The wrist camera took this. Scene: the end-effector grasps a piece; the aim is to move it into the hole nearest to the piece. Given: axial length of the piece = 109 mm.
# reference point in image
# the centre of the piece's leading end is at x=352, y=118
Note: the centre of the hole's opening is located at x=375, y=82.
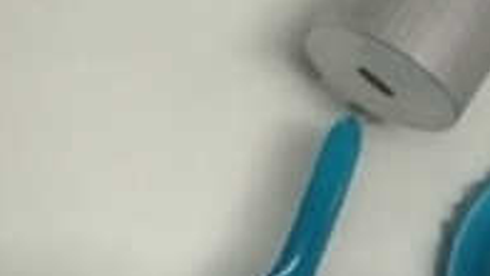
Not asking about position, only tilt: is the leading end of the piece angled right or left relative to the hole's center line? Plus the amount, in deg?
13.1° left

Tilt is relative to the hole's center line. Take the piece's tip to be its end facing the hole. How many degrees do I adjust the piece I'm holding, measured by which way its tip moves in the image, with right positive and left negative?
13.1°

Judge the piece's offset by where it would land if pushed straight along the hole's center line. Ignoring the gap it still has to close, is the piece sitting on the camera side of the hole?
No

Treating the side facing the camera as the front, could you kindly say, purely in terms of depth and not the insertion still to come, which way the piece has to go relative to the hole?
Toward the front

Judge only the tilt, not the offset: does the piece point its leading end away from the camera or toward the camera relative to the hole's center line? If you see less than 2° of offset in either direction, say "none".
none
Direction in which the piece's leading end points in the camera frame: [0.38, -0.91, 0.18]
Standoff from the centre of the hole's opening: 12.2 mm
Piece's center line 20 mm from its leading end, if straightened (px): x=316, y=170
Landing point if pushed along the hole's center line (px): x=374, y=86
